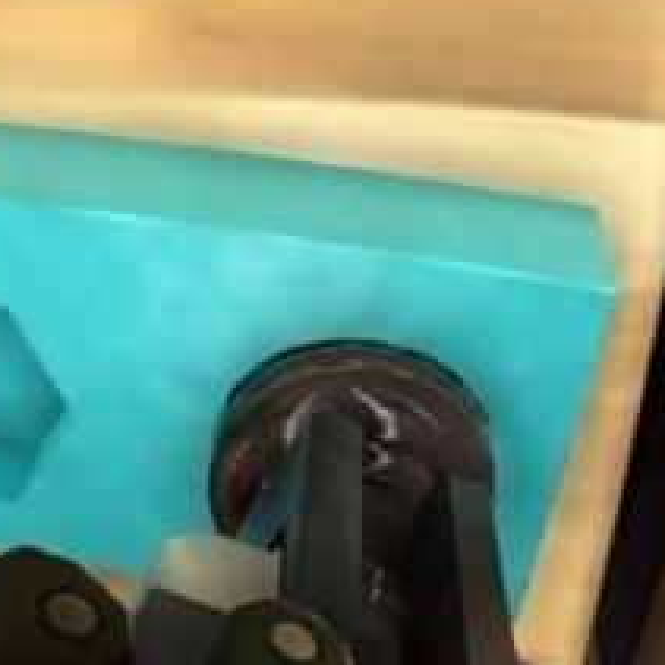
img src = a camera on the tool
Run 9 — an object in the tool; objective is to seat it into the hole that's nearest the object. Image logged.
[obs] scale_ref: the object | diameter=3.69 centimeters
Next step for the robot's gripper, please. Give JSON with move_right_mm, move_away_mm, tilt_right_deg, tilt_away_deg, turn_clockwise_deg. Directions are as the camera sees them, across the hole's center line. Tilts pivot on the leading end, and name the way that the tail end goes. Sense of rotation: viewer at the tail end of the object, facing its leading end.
{"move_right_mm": 0.0, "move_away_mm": 5.1, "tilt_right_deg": -2, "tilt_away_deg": 3, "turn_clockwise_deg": 0}
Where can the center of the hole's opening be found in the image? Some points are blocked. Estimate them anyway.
x=353, y=460
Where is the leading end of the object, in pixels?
x=353, y=461
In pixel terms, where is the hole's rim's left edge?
x=208, y=446
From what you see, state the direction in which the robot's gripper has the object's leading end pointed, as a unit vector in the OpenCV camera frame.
[-0.03, -0.54, 0.84]
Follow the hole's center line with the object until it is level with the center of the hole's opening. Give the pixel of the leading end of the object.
x=356, y=430
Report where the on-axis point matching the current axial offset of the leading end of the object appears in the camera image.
x=350, y=491
